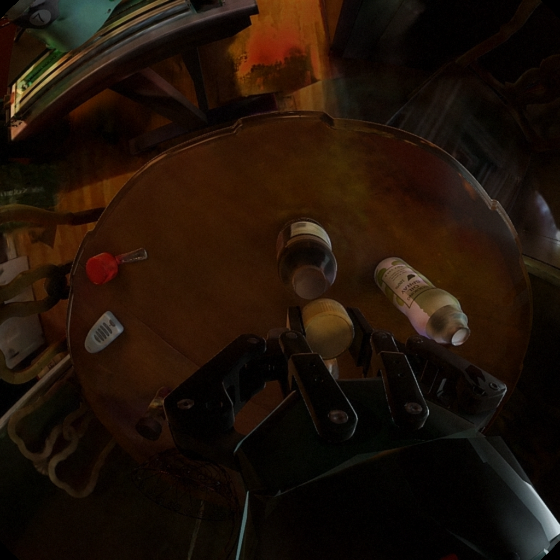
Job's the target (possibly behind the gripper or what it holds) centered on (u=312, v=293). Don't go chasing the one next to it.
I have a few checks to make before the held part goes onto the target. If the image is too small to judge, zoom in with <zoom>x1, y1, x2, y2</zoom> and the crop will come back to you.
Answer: <zoom>270, 260, 390, 380</zoom>
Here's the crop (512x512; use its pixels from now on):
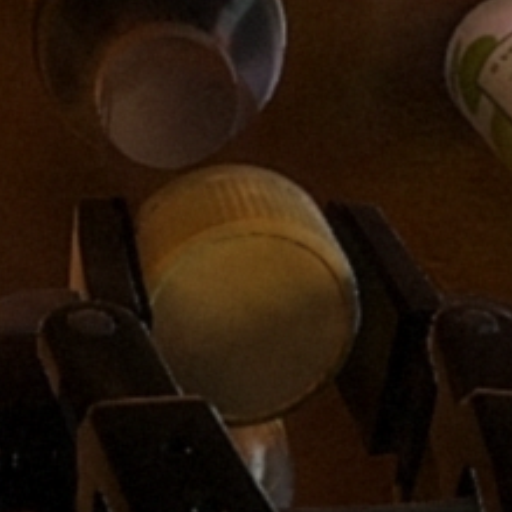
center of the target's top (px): (179, 141)
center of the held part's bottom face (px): (224, 269)
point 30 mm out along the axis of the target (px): (193, 219)
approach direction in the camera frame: [0.05, -0.32, 0.95]
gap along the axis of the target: 23.7 mm
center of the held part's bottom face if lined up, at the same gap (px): (190, 201)
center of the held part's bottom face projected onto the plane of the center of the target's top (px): (210, 203)

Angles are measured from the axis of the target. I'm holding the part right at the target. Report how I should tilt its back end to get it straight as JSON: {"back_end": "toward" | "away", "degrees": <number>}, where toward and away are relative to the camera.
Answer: {"back_end": "away", "degrees": 2}

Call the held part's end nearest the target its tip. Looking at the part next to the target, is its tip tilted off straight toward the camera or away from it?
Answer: Its tip is tilted off away from the camera.

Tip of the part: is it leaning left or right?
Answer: Left.

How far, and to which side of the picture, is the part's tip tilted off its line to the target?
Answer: 3° to the left

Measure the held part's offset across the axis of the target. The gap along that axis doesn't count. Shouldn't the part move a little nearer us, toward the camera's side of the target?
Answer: Yes
